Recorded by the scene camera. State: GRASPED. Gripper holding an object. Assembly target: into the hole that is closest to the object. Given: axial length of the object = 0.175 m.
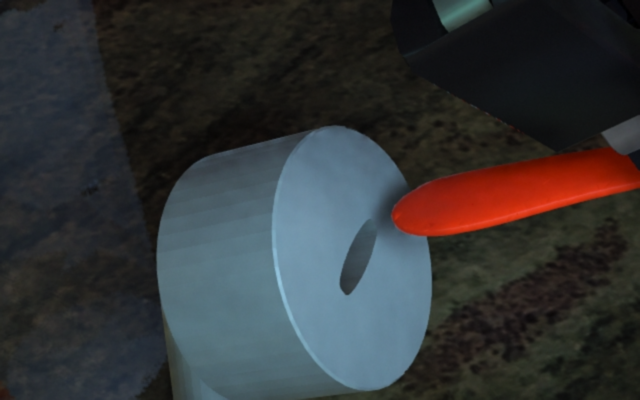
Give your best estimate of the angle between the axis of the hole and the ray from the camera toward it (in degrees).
55

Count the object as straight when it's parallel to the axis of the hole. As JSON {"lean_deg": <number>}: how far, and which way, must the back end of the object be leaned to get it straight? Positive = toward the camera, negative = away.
{"lean_deg": 18}

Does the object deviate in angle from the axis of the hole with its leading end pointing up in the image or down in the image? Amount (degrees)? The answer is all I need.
0°

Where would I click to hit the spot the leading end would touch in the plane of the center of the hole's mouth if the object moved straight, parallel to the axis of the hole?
(366, 220)

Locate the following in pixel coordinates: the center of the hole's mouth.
(358, 256)

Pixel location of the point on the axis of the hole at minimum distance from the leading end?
(383, 251)

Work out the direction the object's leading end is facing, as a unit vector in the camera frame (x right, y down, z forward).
[-0.93, 0.19, 0.32]

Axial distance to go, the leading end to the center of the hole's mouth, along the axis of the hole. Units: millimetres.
7.2 mm

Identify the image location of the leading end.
(391, 215)

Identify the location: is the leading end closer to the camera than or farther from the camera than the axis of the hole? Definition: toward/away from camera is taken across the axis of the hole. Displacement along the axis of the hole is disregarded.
farther

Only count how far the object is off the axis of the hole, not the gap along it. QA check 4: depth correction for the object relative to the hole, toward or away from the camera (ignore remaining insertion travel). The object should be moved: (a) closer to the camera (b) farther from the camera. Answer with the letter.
a

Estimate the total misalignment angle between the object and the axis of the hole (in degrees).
18
